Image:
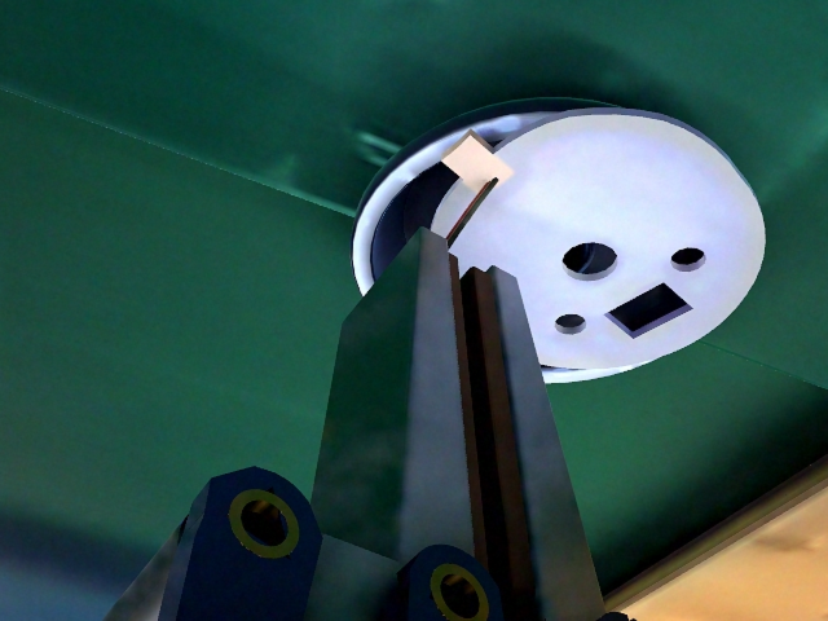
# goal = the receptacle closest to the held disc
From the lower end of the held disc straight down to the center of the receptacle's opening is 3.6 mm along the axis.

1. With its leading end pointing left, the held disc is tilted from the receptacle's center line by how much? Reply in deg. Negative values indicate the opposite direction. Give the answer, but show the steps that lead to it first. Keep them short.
Leading end at (579, 249)
30 mm back along its center line: (588, 400)
If it were straight, that would be at (588, 402)
The difference has a component of 0.4 px right
At about 7.23 px/mm, that's 0.4 / 7.23 = 0.1 mm
Its tail end leans asin(0.1 / 30) = 0° that way
=> 0
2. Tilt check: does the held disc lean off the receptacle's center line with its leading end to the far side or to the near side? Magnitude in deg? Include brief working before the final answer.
If it were straight, the held disc would be seen about 46° from end-on
It's seen about 45° from end-on
Its tail end leans 46 - 45 = 1° to the near side, so its leading end points to the far side
=> Far side, 1°
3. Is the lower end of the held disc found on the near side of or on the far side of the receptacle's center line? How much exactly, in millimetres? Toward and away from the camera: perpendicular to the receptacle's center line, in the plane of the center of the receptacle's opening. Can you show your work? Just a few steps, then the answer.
Leading end at (579, 249), receptacle at (543, 270)
Gap along the axis ≈ 3.6 mm
Pushed straight in, it lands at (578, 233)
Its miss has a component of 34.8 px to the near side
Scale that way ≈ 4.14 px/mm
Offset = 34.8 / 4.14 = 8.4 mm
=> Near side, 8.4 mm
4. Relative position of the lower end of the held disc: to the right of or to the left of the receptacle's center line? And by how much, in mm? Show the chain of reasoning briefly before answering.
Leading end at (579, 249), receptacle at (543, 270)
Gap along the axis ≈ 3.6 mm
Pushed straight in, it lands at (578, 233)
Its miss has a component of 36.7 px right
Scale that way ≈ 6.02 px/mm
Offset = 36.7 / 6.02 = 6.1 mm
=> Right, 6.1 mm
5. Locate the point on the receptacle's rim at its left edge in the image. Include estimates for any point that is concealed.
(374, 278)
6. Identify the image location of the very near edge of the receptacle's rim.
(534, 134)
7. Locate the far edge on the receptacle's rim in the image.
(549, 373)
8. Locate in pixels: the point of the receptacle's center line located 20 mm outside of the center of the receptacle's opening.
(545, 363)
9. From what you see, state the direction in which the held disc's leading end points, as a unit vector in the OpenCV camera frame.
[0.07, -0.75, 0.66]
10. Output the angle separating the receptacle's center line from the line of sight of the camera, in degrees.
47°
